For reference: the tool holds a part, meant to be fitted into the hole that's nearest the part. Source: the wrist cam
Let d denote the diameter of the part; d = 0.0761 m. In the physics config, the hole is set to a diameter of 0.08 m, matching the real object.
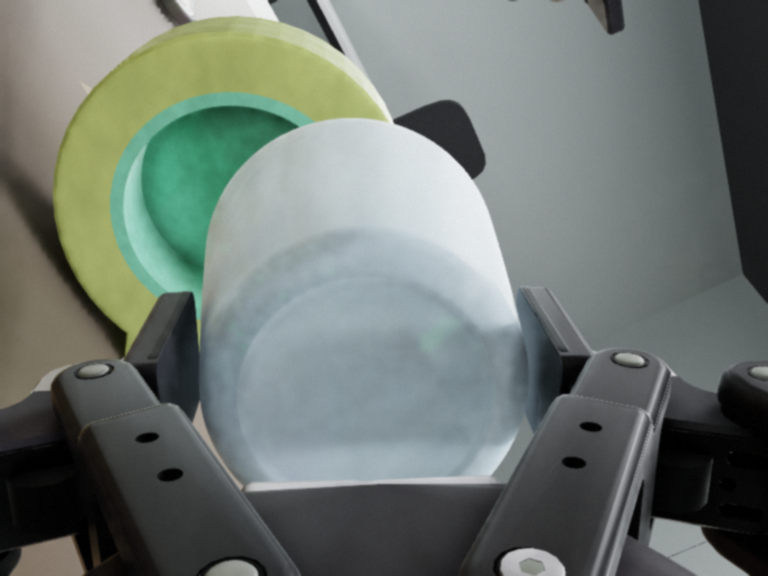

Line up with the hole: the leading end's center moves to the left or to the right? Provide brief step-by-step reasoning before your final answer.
Leading end at x=352, y=264, hole at x=237, y=216
Gap along the axis ≈ 86.6 mm
Pushed straight in, it lands at x=341, y=168
Its miss has a component of 100.6 px to the right
Scale that way ≈ 2.81 px/mm
Offset = 100.6 / 2.81 = 35.8 mm
Answer: Left

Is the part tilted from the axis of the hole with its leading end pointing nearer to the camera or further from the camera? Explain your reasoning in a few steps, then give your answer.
If it were straight, the part would be seen about 23° from end-on
It's seen about 16° from end-on
Its rear end leans 23 - 16 = 7° nearer to the camera, so its leading end points further from the camera
Answer: Further

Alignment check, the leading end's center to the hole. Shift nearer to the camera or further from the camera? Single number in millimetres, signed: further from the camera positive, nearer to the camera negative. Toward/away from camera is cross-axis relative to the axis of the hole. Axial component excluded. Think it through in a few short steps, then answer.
Leading end at x=352, y=264, hole at x=237, y=216
Gap along the axis ≈ 86.6 mm
Pushed straight in, it lands at x=341, y=168
Its miss has a component of 56.9 px nearer to the camera
Scale that way ≈ 2.67 px/mm
Offset = 56.9 / 2.67 = 21.3 mm
Answer: +21.3

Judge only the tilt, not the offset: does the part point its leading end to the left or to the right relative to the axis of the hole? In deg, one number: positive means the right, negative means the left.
+1
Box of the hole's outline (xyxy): [123, 106, 347, 315]
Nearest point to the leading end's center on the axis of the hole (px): x=211, y=326
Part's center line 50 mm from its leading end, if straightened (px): x=362, y=358
